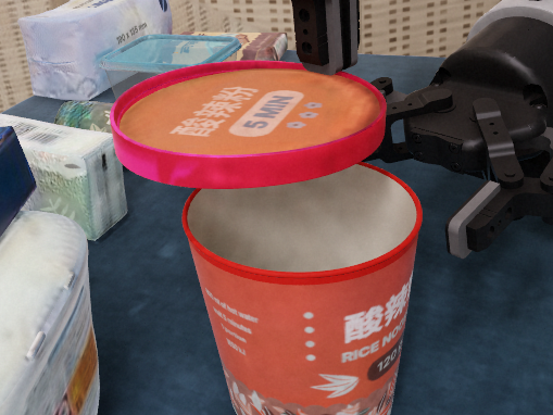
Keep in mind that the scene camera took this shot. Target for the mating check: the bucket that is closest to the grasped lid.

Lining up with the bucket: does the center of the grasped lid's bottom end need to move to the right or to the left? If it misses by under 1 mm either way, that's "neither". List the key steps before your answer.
Leading end at (246, 130), bucket at (297, 204)
Gap along the axis ≈ 40.2 mm
Pushed straight on, it lands at (253, 207)
Its miss has a component of 44.6 px to the left
Scale that way ≈ 2.13 px/mm
Offset = 44.6 / 2.13 = 20.9 mm
Final answer: Right
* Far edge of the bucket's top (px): (290, 153)
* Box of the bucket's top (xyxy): [181, 153, 422, 274]
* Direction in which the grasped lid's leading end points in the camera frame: [0.13, 0.92, 0.36]
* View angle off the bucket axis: 60°
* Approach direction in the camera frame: [0.12, 0.92, 0.37]
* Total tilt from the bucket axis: 1°
